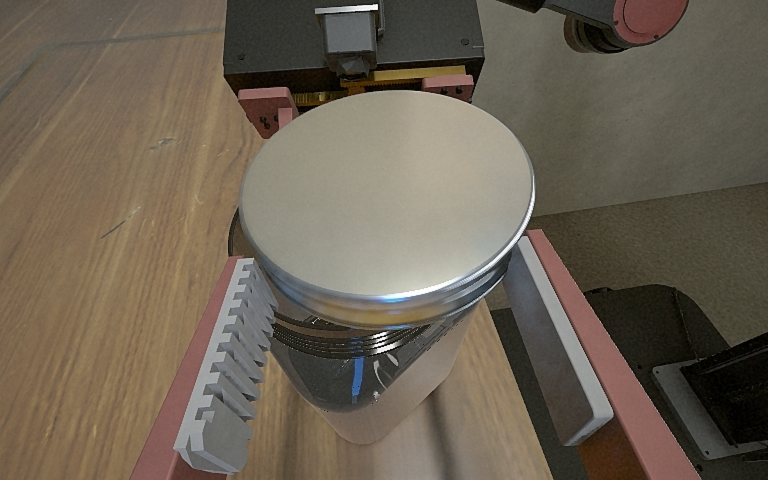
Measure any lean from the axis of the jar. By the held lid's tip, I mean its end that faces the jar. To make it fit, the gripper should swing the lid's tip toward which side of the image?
Left
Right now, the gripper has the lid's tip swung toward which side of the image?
Right
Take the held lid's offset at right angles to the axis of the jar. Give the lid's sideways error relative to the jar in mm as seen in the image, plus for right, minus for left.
+13.9 mm
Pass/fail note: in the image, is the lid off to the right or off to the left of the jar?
Off to the right
